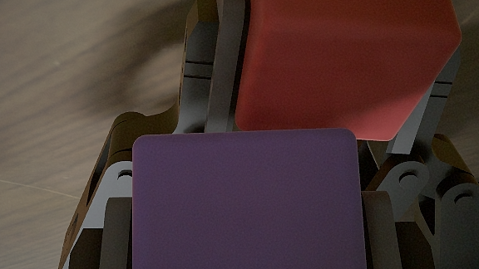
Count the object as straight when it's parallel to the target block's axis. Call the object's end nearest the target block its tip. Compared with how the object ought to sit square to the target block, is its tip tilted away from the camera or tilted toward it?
Toward it

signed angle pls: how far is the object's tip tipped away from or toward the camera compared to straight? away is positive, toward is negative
-22°

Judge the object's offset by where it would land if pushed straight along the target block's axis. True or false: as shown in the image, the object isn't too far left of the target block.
False

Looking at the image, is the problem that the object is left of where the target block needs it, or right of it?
It's left of it.

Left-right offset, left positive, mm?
22 mm

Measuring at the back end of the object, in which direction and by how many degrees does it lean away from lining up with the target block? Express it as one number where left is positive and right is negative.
+2°

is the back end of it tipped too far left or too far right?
left
